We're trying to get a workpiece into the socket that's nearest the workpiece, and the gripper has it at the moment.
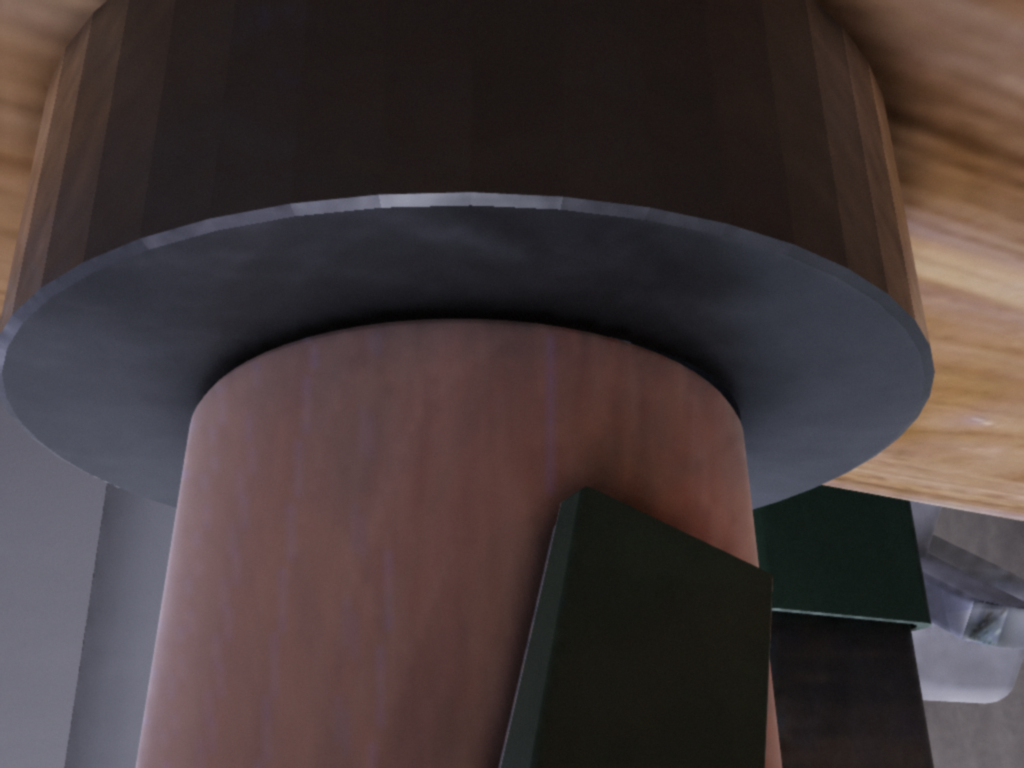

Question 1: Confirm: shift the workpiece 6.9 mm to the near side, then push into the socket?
No. That move goes the wrong way. Tilt the workpiece's back end 4° to the far side, pivoting on its leading end. Shift the workpiece 6.9 mm to the far side. Then push it straight in.
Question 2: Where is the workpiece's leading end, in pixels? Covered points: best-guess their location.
(469,456)
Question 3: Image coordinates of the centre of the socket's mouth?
(471,440)
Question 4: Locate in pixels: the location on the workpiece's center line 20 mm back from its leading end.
(466,589)
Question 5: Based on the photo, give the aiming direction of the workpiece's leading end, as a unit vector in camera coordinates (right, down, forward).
[0.00, -0.89, 0.46]
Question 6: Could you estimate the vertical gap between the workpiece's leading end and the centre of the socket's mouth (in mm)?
4.9
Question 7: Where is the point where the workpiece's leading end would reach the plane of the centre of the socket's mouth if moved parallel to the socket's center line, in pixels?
(469,424)
